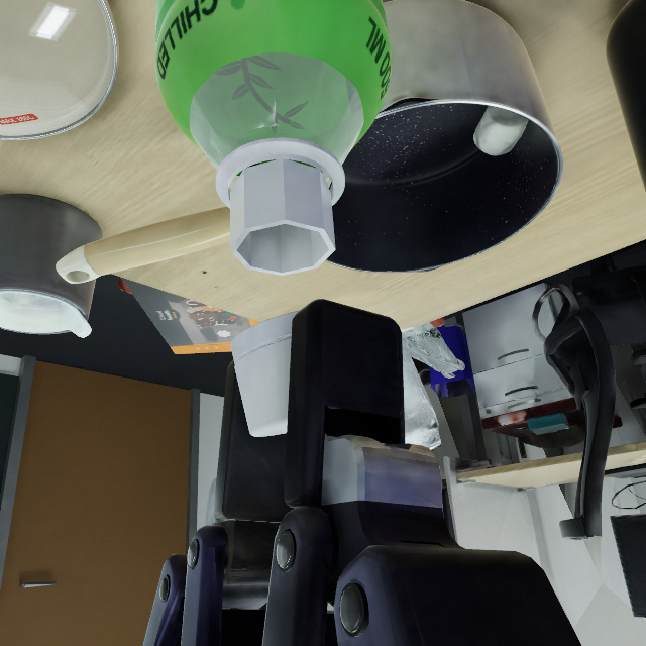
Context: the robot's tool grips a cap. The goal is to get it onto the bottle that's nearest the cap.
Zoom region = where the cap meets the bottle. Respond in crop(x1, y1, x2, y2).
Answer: crop(170, 180, 370, 380)
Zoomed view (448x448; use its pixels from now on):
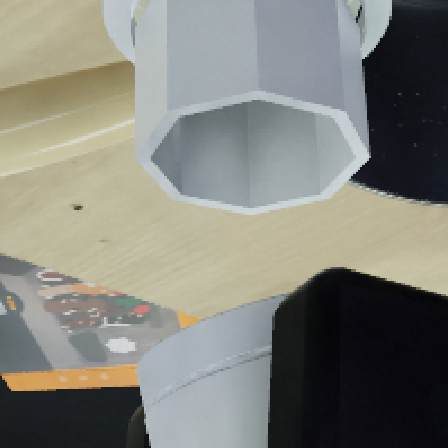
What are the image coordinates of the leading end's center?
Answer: [283, 335]
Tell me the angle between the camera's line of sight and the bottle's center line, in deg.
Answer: 59°
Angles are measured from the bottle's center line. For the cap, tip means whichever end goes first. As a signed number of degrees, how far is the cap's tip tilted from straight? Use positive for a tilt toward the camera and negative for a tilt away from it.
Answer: +8°
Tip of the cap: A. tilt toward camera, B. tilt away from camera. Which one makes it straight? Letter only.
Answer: B
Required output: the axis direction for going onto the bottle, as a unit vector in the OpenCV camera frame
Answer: [-0.07, -0.91, 0.40]
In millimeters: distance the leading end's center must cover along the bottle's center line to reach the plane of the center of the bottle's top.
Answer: 20.4 mm
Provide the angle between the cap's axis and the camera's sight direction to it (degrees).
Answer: 75°
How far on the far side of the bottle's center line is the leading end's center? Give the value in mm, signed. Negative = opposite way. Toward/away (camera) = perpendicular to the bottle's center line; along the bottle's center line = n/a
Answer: 0.4
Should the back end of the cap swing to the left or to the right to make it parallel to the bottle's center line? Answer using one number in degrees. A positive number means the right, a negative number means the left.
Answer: -11
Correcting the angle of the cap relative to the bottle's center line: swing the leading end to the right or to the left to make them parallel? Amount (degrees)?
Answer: Right, 11°
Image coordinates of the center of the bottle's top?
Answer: [253, 158]
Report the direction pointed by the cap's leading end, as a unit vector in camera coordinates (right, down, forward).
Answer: [-0.25, -0.94, 0.25]
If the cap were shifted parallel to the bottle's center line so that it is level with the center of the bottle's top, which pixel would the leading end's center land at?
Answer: [274, 159]
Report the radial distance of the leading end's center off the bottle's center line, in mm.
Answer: 2.2 mm
